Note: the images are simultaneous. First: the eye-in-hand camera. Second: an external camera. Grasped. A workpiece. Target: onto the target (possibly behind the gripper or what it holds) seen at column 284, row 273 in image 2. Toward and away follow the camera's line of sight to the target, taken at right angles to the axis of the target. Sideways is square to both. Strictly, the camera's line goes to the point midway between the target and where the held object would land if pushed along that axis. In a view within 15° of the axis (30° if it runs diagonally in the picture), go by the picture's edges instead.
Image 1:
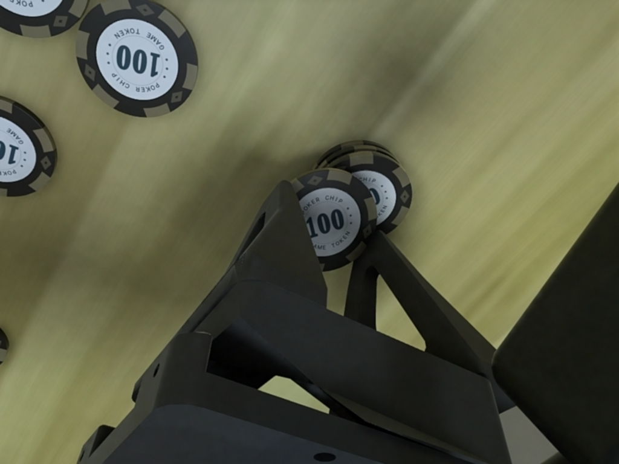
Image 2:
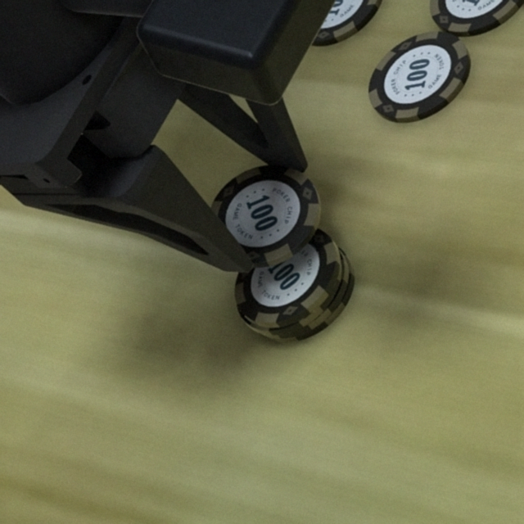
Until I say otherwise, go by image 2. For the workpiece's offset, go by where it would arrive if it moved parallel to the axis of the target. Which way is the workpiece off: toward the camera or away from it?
Away from the camera, 15 mm.
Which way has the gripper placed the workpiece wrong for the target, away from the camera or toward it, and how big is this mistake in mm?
Away from the camera, 15 mm.
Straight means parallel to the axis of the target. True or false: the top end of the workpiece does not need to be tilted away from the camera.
False
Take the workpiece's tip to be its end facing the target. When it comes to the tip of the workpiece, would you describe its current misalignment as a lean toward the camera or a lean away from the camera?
Away
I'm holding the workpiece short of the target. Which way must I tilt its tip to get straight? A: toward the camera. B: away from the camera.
A
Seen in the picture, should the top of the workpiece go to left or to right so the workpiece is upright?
left
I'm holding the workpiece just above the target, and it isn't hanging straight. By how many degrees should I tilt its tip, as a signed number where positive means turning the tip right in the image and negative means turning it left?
7°
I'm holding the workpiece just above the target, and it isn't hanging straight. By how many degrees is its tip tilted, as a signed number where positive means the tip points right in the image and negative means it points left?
-7°
